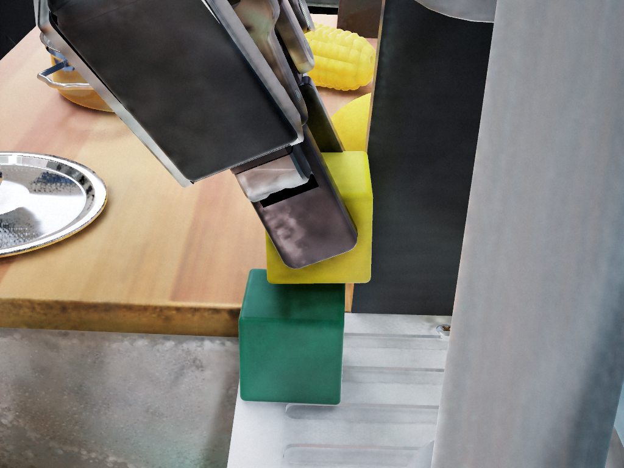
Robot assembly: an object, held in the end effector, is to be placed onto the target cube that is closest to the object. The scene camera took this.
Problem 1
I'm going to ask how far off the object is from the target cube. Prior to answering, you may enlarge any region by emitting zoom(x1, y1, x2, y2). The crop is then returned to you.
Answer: zoom(210, 190, 470, 450)
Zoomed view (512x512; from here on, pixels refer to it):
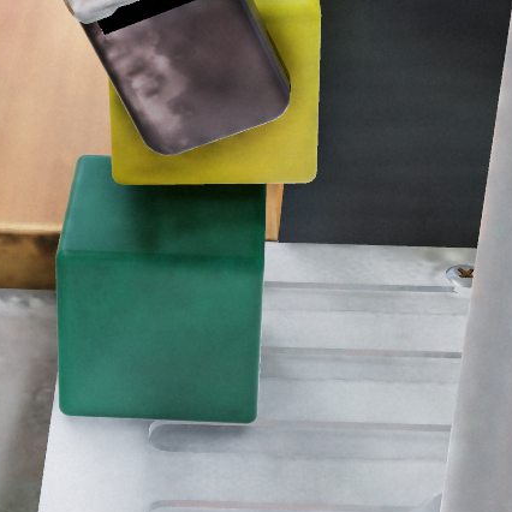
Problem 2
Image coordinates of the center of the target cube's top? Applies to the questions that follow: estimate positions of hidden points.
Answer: (167, 202)
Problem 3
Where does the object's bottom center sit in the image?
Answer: (213, 135)
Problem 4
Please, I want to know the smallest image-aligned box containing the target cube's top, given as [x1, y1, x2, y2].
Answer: [56, 147, 267, 264]
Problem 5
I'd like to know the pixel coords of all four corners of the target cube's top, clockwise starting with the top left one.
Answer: (78, 147), (267, 158), (264, 264), (56, 251)
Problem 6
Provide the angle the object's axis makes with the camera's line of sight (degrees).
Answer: 58 degrees
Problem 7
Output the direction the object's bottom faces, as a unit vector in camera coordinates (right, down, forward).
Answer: [0.02, 0.86, 0.50]
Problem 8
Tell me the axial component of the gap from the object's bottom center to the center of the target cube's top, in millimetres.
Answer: 5.0 mm
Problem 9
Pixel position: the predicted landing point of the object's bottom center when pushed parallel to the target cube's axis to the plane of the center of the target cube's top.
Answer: (212, 163)
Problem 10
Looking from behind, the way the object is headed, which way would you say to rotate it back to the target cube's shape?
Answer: Clockwise.
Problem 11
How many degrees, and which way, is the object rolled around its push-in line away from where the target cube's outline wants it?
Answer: 2° counterclockwise.
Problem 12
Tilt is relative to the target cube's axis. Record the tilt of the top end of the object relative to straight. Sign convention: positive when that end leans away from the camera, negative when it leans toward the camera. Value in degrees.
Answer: -2°
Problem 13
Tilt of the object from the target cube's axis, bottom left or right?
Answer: right
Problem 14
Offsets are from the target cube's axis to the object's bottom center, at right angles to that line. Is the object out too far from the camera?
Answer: Yes
